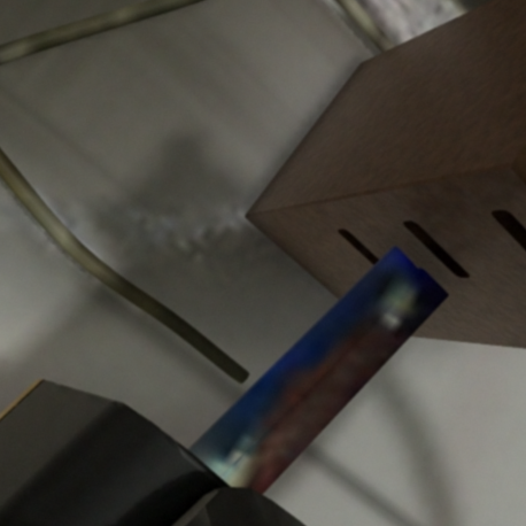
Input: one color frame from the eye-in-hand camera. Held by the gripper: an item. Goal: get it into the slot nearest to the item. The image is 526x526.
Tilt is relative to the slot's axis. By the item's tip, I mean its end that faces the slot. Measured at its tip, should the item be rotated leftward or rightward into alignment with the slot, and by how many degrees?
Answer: Leftward, 10°

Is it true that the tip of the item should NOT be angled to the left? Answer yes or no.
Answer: no

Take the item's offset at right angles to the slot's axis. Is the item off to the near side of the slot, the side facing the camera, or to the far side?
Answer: far

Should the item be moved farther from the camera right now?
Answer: No

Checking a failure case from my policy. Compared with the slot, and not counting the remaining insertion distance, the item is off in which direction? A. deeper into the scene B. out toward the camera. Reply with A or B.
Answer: A

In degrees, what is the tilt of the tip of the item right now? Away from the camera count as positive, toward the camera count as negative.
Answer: -11°
